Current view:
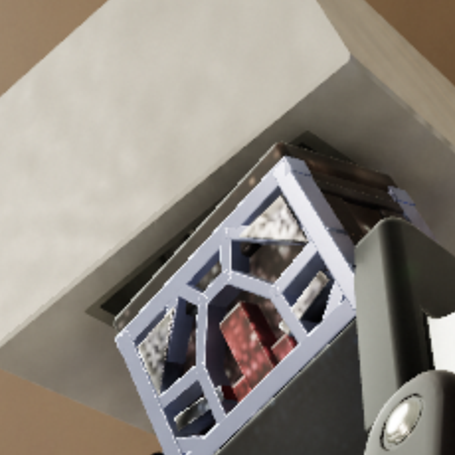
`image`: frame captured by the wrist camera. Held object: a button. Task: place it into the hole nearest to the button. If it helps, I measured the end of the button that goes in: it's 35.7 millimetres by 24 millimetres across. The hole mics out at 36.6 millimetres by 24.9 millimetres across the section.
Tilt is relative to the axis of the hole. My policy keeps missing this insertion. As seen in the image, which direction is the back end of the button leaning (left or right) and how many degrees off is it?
Right, 3 degrees
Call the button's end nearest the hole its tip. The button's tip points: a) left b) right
a
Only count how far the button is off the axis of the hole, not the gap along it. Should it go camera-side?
No.
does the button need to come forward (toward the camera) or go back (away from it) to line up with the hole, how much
back, 7.9 mm
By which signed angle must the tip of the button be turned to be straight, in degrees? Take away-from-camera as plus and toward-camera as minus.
+4°
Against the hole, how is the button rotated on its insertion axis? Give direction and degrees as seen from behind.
Anticlockwise 11°
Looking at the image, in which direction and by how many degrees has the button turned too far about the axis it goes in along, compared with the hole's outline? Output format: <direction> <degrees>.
counterclockwise 11
